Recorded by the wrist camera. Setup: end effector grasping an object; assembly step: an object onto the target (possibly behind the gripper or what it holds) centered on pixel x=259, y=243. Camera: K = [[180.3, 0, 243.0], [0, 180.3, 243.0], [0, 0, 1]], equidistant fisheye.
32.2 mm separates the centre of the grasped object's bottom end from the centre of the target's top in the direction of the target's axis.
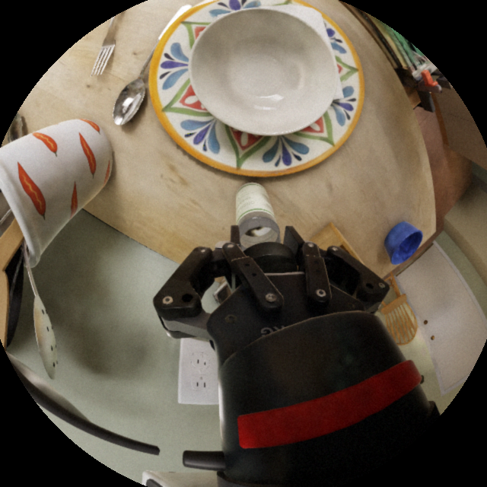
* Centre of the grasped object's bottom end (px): [265, 263]
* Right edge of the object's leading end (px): [294, 257]
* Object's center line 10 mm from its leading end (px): [267, 272]
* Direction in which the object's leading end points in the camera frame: [-0.06, -0.68, 0.73]
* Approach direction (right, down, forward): [-0.05, -0.66, 0.75]
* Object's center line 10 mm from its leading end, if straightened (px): [267, 271]
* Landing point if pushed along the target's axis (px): [261, 239]
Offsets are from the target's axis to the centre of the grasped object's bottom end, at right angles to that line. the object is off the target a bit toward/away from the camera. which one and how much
toward, 5 mm
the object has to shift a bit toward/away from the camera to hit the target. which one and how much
away, 5 mm
